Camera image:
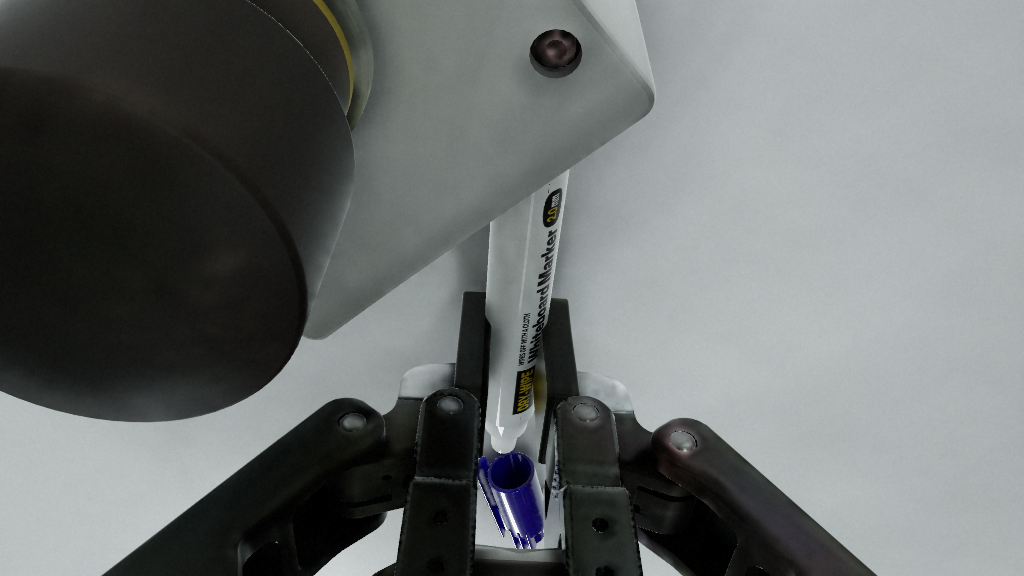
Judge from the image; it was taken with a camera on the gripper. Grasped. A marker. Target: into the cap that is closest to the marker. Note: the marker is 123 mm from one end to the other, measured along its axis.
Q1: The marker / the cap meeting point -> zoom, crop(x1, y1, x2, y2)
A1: crop(440, 380, 580, 520)
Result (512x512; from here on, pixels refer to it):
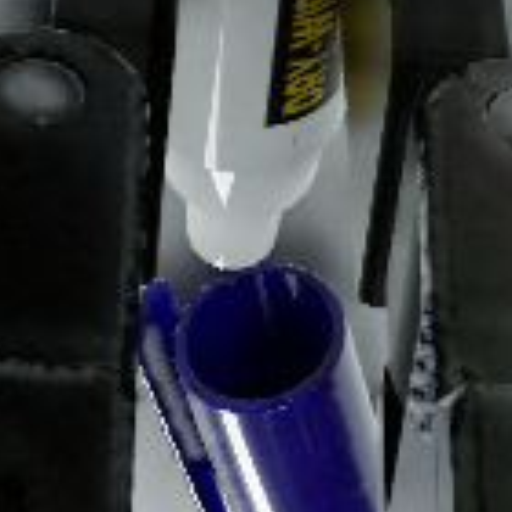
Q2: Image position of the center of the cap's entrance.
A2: (258, 334)
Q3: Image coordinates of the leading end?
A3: (227, 275)
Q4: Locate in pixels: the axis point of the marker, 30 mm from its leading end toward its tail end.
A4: (247, 75)
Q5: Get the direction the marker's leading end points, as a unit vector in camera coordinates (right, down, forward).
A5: [-0.06, 0.67, 0.74]
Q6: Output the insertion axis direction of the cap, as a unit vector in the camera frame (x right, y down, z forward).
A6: [0.19, 0.74, 0.64]
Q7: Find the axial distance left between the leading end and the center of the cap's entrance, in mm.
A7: 13 mm
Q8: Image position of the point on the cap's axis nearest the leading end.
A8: (229, 246)
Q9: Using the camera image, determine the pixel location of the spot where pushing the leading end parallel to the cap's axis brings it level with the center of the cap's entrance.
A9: (257, 363)
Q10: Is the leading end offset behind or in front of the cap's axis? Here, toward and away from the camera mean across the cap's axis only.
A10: in front
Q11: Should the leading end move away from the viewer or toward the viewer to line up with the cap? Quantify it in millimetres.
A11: away, 3 mm
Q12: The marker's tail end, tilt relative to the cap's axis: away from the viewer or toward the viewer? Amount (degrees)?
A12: toward, 11°
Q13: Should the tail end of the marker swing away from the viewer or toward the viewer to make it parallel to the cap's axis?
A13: away
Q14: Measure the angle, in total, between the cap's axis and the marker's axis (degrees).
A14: 16°
